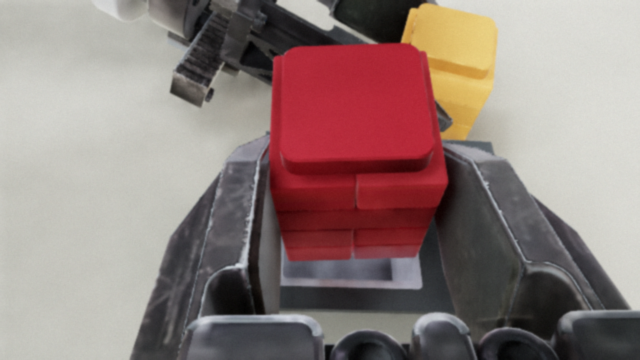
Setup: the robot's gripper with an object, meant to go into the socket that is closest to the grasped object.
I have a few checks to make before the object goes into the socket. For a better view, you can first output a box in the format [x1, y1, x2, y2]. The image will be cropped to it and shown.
[170, 50, 480, 360]
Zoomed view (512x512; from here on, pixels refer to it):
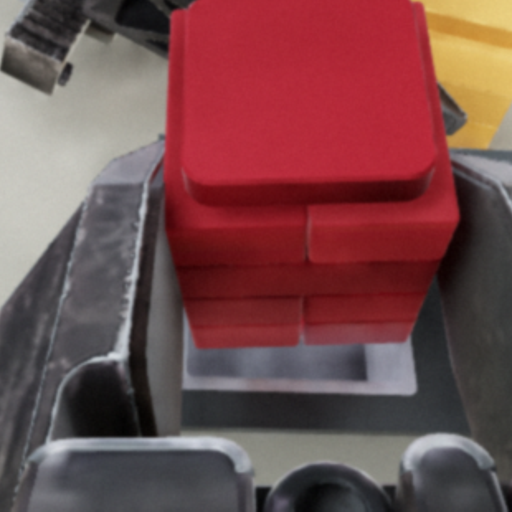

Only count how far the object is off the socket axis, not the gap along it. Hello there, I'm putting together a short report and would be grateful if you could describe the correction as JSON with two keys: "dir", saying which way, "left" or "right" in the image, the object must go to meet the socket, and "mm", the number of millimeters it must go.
{"dir": "right", "mm": 0.7}

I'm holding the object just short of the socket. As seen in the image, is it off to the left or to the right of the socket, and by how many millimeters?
To the left, 0.7 mm

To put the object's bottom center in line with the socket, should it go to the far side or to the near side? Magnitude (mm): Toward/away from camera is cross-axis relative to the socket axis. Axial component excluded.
near side, 2.3 mm

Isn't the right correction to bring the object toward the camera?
Yes

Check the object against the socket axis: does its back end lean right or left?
left

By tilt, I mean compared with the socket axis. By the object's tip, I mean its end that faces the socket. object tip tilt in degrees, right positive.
5

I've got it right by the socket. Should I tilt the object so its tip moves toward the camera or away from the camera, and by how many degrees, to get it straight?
Tip toward the camera, 5°

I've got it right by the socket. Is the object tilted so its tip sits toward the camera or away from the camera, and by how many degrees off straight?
Tip away from the camera, 5°
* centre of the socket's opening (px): [292, 283]
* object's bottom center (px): [296, 252]
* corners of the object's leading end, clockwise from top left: [197, 171], [386, 165], [408, 343], [194, 349]
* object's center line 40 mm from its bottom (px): [303, 96]
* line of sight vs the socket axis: 29°
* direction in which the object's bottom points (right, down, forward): [0.03, 0.49, 0.87]
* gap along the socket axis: 6.0 mm
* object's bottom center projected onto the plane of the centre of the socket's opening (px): [291, 270]
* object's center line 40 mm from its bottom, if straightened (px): [340, 79]
